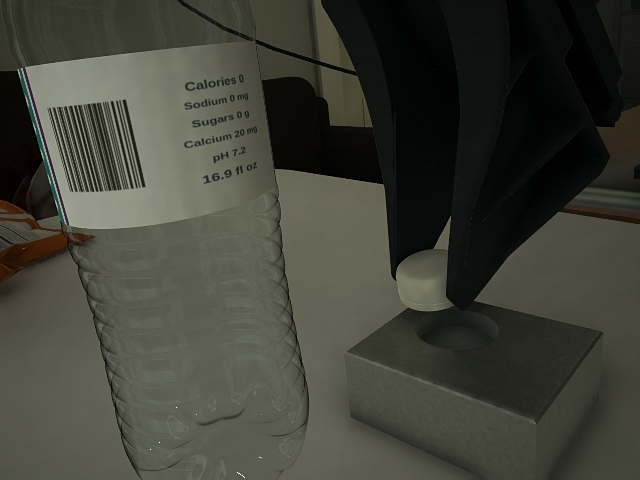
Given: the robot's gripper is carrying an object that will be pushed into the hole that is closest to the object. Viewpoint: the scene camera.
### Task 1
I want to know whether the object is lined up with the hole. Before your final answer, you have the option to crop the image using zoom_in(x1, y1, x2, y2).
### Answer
zoom_in(320, 210, 530, 420)
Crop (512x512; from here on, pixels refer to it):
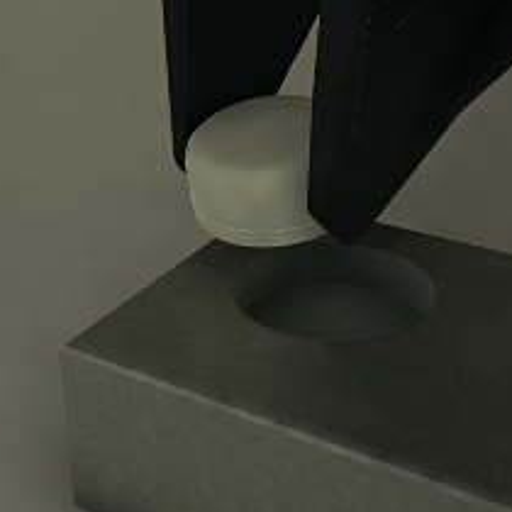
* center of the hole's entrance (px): (330, 288)
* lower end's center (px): (278, 196)
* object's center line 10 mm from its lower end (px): (268, 146)
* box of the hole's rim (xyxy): [230, 242, 434, 340]
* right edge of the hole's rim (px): (434, 288)
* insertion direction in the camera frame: [0.10, 0.94, 0.33]
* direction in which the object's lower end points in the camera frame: [0.25, 0.87, 0.43]
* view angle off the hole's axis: 61.1 degrees
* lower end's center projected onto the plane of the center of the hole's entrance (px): (279, 233)
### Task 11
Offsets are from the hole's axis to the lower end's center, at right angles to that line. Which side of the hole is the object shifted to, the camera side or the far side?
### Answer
The far side, 18.8 mm.
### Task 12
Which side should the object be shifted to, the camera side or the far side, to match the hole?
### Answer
The camera side, 18.8 mm.
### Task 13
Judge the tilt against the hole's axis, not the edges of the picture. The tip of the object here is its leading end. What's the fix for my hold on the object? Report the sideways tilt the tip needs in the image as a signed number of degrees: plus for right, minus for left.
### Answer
-7.3°
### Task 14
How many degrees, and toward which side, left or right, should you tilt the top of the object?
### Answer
7.3 degrees, right
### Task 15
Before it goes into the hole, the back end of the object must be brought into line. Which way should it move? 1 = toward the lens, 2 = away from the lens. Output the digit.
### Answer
2
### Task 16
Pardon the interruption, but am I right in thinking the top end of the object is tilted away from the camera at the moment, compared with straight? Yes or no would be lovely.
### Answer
No
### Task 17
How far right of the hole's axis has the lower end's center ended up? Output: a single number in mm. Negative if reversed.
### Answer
-7.8
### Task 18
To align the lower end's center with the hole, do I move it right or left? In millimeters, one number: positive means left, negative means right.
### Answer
-7.8
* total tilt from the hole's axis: 11.2 degrees
